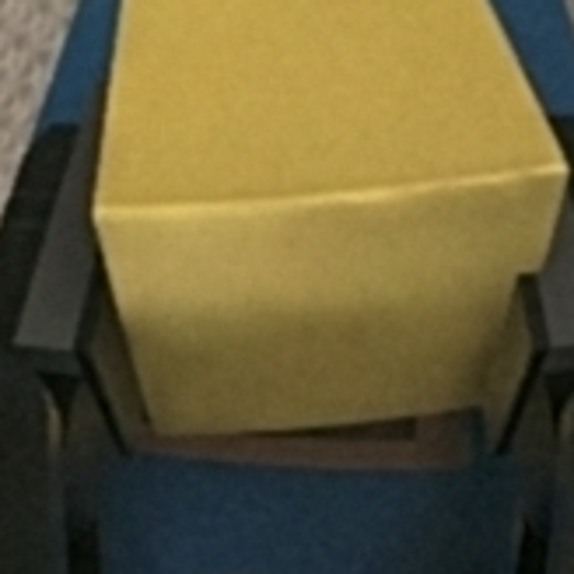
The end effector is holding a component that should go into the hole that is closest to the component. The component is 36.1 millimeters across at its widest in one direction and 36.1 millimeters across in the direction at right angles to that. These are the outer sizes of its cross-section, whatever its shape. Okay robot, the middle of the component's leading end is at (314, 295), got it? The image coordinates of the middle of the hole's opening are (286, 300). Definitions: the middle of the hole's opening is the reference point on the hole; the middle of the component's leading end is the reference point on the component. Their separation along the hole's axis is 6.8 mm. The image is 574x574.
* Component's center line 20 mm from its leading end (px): (314, 178)
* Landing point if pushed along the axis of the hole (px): (310, 320)
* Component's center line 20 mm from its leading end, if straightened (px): (328, 199)
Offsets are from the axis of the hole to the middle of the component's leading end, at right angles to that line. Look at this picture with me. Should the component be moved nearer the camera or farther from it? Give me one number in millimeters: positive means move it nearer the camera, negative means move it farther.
-2.6 mm
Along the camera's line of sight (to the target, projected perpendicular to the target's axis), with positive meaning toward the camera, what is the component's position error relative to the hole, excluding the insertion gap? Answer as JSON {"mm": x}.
{"mm": 2.6}
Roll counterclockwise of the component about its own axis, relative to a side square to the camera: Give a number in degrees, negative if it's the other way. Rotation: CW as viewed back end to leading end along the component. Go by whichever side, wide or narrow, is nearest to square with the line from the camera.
6
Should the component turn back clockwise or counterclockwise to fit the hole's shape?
clockwise
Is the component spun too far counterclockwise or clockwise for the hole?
Counterclockwise
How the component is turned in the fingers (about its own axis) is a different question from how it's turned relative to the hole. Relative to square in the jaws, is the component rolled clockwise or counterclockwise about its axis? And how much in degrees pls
6 deg counterclockwise
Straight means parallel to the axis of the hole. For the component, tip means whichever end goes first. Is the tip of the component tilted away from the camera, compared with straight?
No
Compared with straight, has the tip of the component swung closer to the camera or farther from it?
closer
